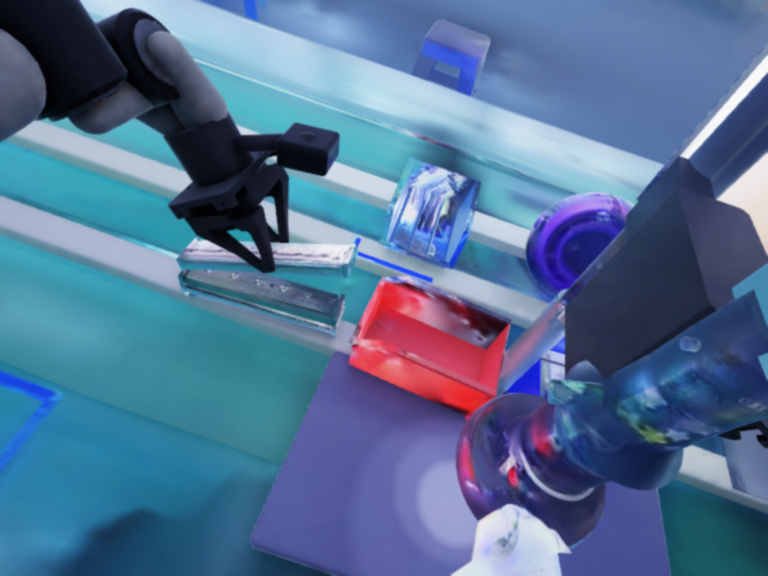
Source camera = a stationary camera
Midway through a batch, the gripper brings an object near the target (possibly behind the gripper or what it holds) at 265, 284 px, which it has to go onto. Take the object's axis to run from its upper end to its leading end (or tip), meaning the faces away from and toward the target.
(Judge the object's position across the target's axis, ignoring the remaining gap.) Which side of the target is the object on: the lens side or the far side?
the lens side
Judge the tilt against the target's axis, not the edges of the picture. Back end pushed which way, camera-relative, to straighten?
Toward the camera.
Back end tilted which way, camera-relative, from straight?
Away from the camera.
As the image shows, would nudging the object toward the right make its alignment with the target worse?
Yes
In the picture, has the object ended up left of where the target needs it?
No
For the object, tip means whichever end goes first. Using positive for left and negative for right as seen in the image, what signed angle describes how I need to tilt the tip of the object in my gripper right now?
15°
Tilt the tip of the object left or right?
Left
